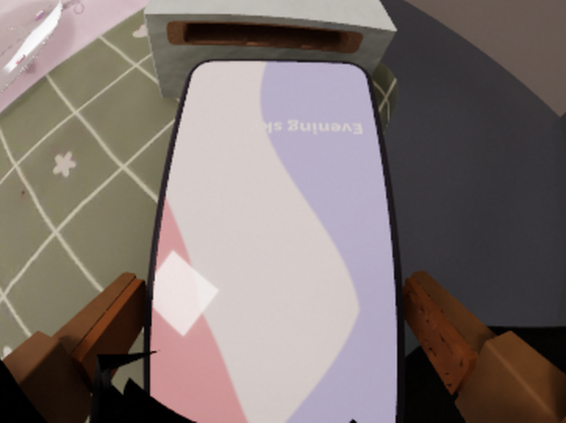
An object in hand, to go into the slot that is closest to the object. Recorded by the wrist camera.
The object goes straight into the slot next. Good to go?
No. Swing the object's back end 6° right, pivoting on its leading end. Roll it 9° clockwise, as seen from its back end. Shift the object 3.4 mm left and 2.2 mm closer to the camera. Then push it straight in.
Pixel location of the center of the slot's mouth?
(267, 35)
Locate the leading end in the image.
(279, 64)
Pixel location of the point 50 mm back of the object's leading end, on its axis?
(276, 186)
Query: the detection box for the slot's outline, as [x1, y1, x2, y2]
[182, 23, 350, 51]
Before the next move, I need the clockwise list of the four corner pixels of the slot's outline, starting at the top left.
(182, 23), (350, 33), (343, 51), (183, 43)
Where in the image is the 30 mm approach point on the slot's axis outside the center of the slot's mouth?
(273, 88)
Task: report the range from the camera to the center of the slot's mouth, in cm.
12.6 cm
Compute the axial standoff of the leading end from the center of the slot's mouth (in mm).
16.1 mm
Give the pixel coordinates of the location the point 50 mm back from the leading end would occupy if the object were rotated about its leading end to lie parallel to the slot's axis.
(294, 184)
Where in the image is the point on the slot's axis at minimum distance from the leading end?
(270, 61)
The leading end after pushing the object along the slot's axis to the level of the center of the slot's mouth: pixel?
(276, 38)
